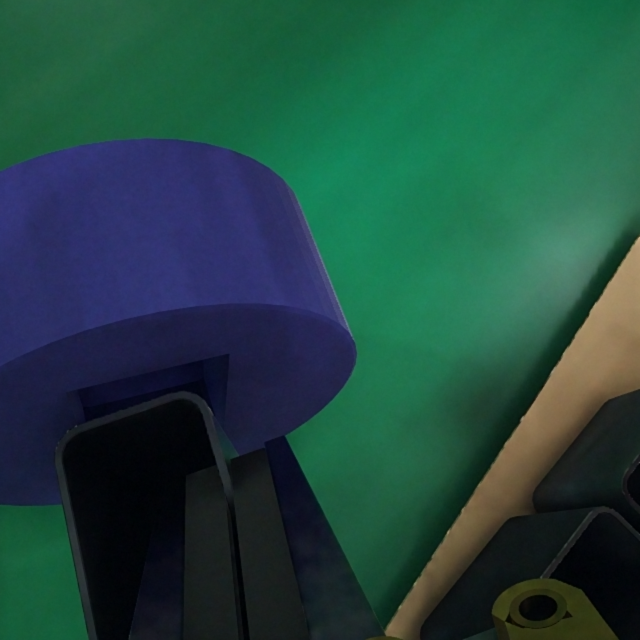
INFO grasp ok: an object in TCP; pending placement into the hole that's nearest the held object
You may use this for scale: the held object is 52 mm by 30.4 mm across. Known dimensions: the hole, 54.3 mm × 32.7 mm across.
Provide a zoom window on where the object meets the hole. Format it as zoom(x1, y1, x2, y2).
zoom(0, 250, 340, 590)
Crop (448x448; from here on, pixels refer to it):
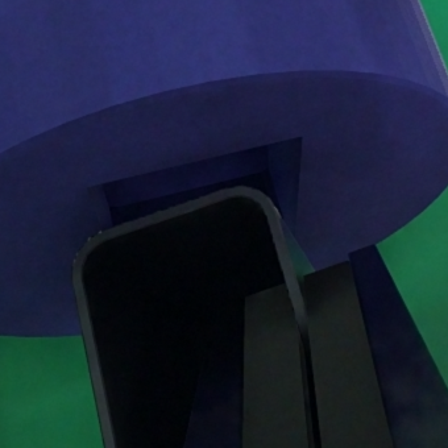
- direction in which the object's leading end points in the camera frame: [-0.32, -0.85, 0.41]

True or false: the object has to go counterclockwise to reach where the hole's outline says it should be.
False.

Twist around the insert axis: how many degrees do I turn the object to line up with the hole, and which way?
12°, clockwise

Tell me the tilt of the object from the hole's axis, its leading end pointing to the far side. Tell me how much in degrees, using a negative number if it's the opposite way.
-1

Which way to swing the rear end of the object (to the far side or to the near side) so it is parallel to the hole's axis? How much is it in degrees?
near side, 1°
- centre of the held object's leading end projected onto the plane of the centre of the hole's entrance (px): (201, 221)

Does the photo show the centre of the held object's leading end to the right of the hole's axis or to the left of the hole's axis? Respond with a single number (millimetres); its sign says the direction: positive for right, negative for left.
0
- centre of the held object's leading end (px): (210, 255)
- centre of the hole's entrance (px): (206, 227)

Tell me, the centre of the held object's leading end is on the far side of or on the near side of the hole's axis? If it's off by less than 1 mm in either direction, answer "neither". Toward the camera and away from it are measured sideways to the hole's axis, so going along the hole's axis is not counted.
near side

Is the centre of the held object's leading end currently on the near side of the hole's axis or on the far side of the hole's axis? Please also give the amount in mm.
near side, 3 mm
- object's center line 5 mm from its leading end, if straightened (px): (217, 283)
